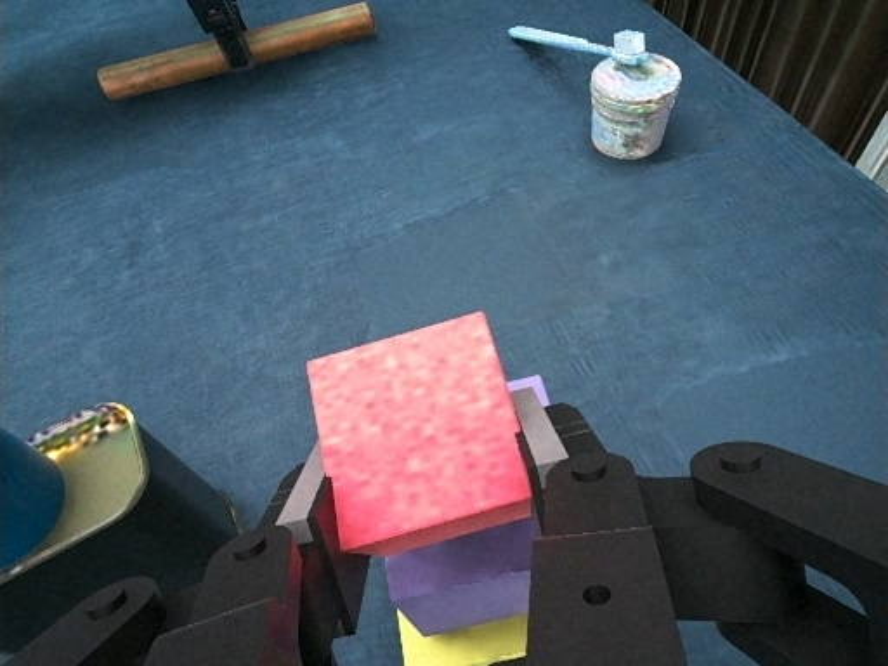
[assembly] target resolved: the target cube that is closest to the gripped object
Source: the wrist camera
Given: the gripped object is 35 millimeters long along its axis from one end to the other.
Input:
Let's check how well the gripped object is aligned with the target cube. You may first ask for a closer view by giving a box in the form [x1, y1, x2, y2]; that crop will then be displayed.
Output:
[220, 136, 750, 666]
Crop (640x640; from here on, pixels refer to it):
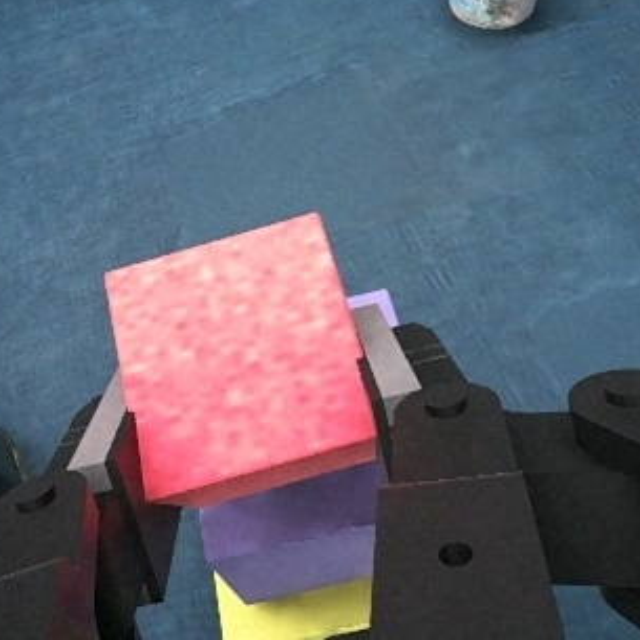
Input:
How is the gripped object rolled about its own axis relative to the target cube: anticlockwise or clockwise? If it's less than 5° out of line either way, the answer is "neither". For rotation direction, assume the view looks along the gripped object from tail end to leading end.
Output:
neither
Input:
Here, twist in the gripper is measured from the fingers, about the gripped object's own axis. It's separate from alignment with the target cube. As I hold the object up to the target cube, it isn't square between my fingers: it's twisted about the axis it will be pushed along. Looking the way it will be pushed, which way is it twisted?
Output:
Counterclockwise
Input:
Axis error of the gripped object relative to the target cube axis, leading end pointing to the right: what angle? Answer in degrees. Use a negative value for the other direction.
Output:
+4
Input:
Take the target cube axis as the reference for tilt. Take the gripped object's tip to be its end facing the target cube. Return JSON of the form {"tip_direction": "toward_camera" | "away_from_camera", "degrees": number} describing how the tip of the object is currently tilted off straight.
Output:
{"tip_direction": "away_from_camera", "degrees": 13}
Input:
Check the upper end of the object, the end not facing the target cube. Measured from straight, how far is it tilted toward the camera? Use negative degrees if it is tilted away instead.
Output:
13°
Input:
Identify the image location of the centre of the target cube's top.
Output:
[305, 411]
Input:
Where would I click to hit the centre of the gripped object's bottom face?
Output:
[267, 389]
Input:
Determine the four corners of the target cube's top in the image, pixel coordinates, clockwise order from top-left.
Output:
[175, 335], [387, 286], [463, 504], [204, 564]
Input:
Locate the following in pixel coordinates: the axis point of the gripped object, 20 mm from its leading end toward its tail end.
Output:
[251, 368]
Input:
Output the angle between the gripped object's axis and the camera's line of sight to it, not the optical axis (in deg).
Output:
13
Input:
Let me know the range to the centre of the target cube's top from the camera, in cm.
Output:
15.5 cm
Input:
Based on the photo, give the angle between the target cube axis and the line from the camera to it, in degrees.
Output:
23
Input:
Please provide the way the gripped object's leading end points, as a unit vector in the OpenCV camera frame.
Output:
[0.13, 0.37, 0.92]
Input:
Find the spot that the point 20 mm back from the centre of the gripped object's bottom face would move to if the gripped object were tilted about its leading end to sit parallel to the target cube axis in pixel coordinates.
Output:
[252, 341]
